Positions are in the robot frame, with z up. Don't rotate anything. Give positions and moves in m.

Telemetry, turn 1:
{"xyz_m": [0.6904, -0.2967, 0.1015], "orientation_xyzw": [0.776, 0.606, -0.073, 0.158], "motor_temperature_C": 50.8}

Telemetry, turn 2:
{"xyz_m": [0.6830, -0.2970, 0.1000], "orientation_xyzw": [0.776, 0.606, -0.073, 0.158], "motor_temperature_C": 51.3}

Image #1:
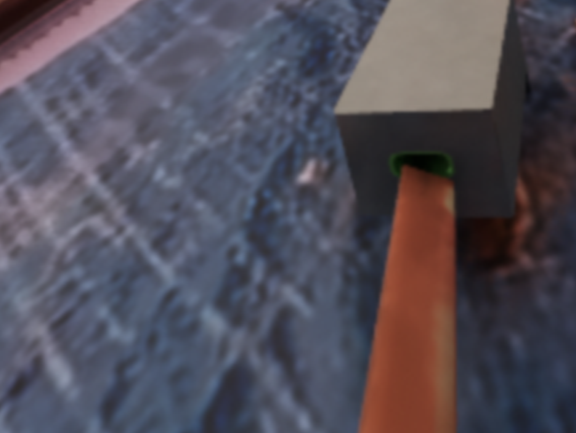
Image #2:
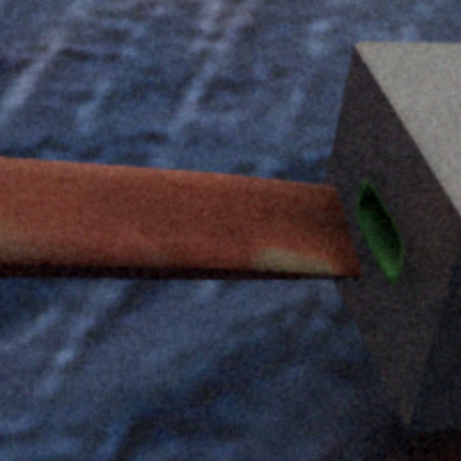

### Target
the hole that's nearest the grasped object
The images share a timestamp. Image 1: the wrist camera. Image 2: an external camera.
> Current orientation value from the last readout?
[0.776, 0.606, -0.073, 0.158]
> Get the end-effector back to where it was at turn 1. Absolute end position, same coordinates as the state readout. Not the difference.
[0.6904, -0.2967, 0.1015]
